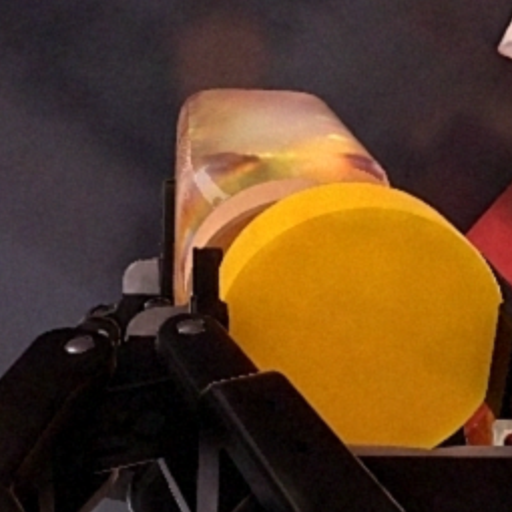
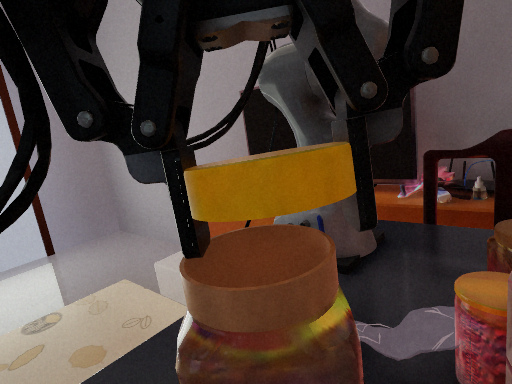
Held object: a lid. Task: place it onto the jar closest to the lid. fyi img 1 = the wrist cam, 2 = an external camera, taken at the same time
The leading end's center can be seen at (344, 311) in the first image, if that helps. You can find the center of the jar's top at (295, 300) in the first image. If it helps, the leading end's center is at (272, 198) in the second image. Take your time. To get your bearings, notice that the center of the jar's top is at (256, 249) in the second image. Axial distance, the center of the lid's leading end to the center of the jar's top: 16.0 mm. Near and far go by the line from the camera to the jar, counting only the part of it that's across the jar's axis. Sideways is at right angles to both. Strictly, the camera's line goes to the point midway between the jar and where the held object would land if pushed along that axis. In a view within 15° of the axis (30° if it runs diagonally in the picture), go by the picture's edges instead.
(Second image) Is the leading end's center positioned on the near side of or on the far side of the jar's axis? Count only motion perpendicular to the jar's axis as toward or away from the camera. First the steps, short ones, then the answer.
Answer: The second image: leading end at (272, 198), jar at (256, 249)
The first image: leading end at (344, 311), jar at (295, 300)
Let g be the gap along the axis, d the offset away from the second image's camera, and s the offset to the right in the second image
s ≈ 8.1 mm
In the second image it looks 17.0 mm out along the axis: 0.93 g + 0.37 d - 0.01 s = 17.0
In the first image it looks 5.2 mm out along the axis: 0.51 g - 0.82 d + 0.26 s = 5.2
Solving: g = 15.9 mm, d = 6.1 mm
Answer: far side

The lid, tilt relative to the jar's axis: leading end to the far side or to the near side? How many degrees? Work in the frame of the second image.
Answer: 4° to the near side

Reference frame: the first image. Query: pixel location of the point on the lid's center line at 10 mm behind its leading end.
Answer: (353, 333)

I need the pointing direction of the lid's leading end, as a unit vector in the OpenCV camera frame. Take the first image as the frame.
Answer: [-0.01, -0.28, 0.96]

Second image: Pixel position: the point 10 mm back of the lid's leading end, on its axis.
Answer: (267, 171)

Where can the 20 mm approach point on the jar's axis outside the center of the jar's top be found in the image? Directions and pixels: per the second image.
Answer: (248, 194)

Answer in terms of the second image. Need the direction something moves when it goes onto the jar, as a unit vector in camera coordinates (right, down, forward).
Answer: [0.14, 0.97, 0.20]

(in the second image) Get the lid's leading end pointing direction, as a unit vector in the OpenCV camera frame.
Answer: [0.17, 0.98, 0.14]

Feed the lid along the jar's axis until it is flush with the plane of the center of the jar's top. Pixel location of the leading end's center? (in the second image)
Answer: (277, 240)

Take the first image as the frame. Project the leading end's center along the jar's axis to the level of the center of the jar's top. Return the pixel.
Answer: (329, 277)
